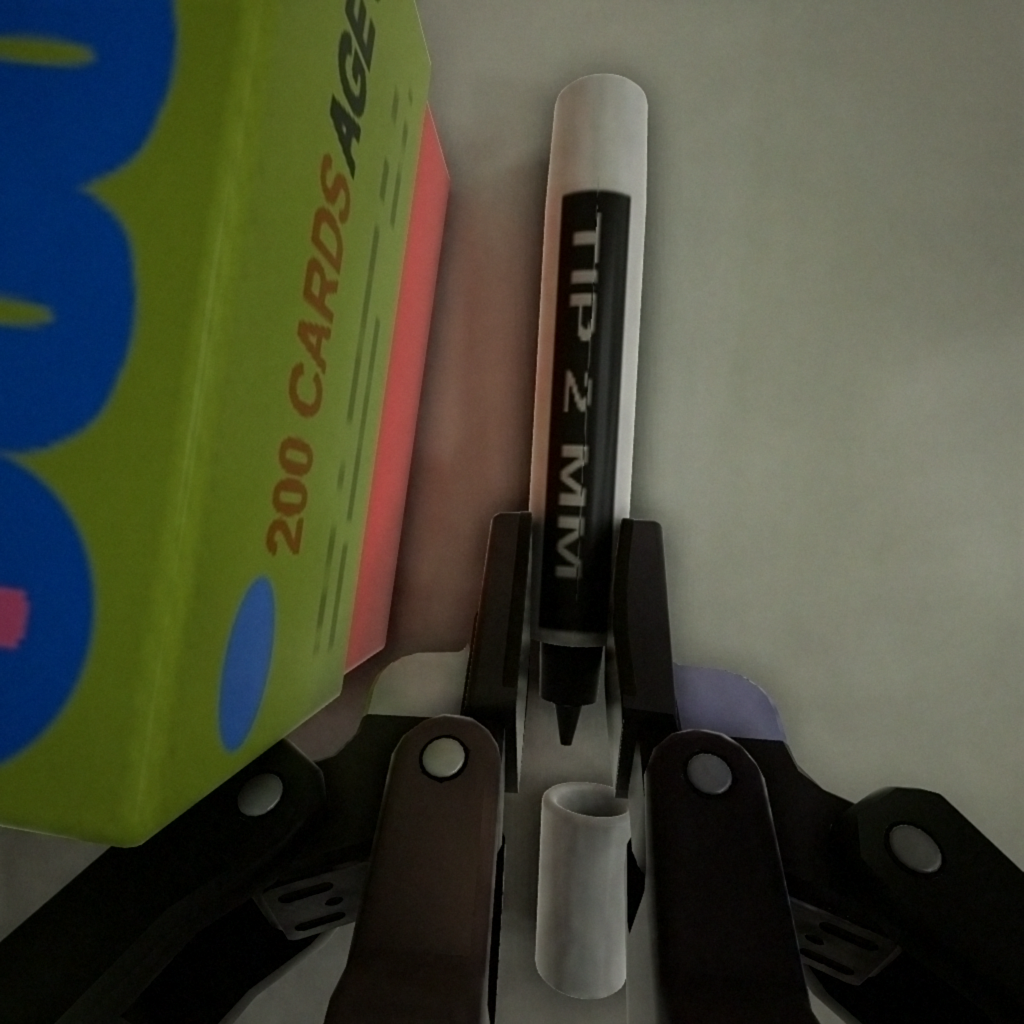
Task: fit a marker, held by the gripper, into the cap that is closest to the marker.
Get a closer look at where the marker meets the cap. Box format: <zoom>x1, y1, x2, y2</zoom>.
<zoom>360, 510, 770, 920</zoom>
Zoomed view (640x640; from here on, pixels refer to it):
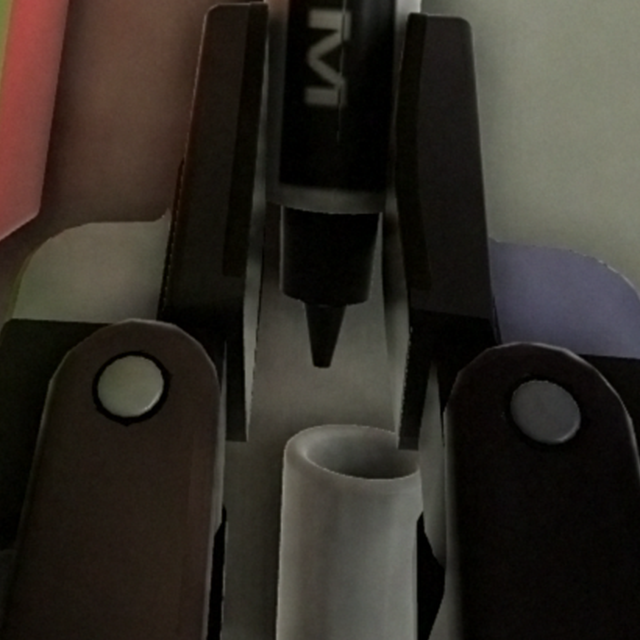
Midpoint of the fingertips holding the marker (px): [333, 76]
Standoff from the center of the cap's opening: 0.8 cm
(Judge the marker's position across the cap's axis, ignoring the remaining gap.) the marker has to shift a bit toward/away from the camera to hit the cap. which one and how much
toward, 1 mm
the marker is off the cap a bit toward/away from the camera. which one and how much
away, 1 mm
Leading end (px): [321, 364]
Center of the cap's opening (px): [361, 451]
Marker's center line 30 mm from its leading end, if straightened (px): [340, 90]
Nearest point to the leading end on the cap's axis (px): [367, 374]
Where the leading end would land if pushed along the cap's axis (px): [316, 440]
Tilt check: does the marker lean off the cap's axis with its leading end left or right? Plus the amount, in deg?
Right, 1 deg
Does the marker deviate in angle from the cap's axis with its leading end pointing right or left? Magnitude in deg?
Right, 1 deg
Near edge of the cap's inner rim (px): [361, 475]
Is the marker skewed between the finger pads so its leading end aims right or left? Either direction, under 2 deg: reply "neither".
neither
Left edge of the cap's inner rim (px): [304, 444]
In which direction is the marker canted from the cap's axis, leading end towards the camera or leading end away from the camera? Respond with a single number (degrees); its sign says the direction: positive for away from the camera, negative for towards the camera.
2
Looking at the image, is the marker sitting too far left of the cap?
Yes
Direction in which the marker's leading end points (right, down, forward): [-0.05, 1.00, 0.00]
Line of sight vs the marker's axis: 71 deg
